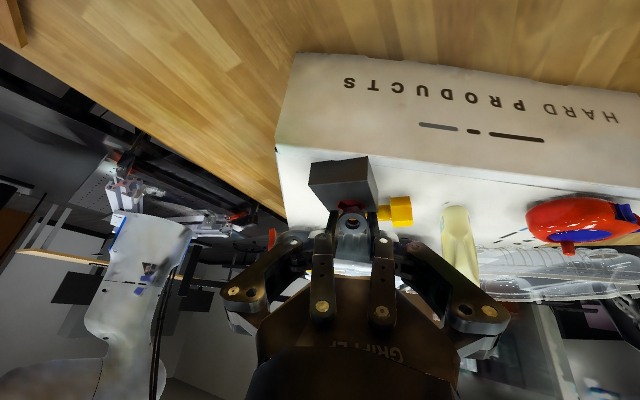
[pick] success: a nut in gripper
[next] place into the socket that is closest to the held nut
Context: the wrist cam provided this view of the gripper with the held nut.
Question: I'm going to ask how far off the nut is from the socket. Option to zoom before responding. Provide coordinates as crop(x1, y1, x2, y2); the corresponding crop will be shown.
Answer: crop(310, 160, 410, 260)
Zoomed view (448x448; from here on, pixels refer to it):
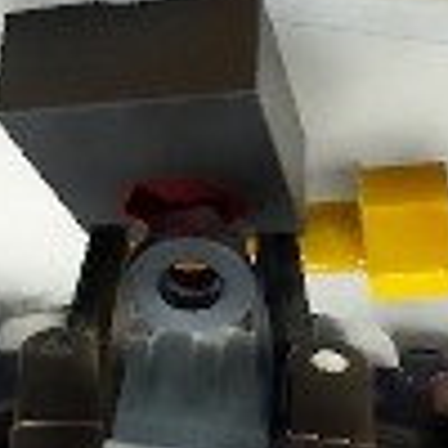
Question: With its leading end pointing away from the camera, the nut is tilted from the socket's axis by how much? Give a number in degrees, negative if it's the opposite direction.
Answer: 27
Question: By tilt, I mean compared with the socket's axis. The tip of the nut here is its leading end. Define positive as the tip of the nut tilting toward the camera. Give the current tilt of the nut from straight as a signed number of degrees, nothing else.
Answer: -27
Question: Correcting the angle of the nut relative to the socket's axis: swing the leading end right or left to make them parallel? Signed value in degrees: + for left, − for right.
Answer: -1
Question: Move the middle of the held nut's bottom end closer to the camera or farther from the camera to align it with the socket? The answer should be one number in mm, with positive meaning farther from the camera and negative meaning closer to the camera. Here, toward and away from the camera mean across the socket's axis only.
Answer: -3.1
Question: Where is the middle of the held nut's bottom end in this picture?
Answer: (191, 245)
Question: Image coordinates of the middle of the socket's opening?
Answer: (182, 208)
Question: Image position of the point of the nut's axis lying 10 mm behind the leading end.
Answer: (190, 280)
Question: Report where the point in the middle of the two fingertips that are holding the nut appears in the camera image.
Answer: (191, 272)
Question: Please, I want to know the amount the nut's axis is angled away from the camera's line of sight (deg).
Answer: 41
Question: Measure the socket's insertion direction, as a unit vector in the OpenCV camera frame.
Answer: [0.11, -0.90, 0.43]
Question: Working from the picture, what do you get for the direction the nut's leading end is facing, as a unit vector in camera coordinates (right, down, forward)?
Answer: [0.13, -0.60, 0.79]
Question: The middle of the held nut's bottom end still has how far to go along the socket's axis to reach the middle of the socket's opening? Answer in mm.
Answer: 6.3 mm
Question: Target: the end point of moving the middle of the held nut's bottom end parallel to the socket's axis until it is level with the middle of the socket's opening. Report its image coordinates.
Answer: (192, 215)
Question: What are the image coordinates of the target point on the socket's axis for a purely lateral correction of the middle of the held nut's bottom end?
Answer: (181, 238)
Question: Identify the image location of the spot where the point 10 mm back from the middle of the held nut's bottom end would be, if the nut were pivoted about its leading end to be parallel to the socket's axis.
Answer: (188, 294)
